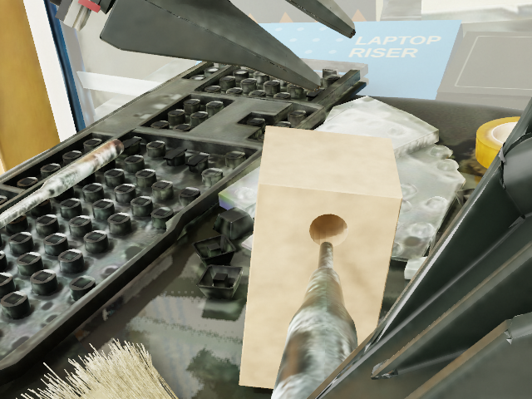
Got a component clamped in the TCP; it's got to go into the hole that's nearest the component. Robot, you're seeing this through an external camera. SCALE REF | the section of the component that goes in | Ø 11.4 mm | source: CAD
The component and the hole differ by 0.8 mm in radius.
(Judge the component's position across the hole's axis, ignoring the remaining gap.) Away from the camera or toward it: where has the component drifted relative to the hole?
Away from it
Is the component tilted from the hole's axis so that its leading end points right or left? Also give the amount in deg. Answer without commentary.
right, 2°
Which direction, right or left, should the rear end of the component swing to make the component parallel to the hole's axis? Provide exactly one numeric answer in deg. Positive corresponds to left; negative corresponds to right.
-2
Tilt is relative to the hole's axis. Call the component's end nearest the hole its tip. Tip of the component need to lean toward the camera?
Yes
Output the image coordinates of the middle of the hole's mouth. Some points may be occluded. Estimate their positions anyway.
[328, 230]
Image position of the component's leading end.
[326, 247]
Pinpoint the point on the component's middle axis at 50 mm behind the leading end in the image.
[322, 328]
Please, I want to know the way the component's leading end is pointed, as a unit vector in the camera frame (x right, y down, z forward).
[0.09, -0.37, 0.92]
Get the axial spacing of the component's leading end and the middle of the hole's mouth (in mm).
9.4 mm
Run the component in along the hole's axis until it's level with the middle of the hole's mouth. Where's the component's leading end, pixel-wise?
[326, 232]
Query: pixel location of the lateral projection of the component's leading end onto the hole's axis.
[329, 245]
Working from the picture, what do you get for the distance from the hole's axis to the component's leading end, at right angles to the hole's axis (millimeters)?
1.2 mm
